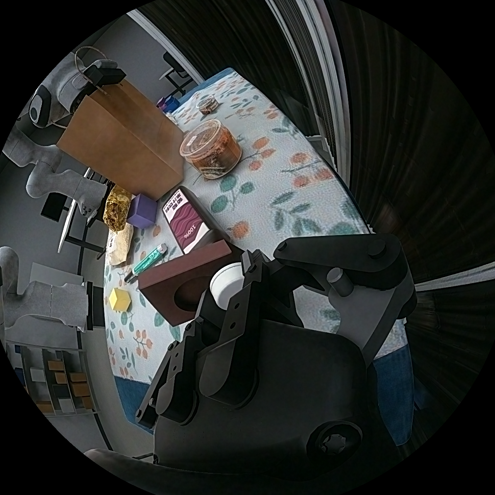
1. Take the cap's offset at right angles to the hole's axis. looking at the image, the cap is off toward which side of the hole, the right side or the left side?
the right side

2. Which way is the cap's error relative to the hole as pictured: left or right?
Right

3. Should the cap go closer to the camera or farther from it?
Farther

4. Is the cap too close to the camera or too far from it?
Too close
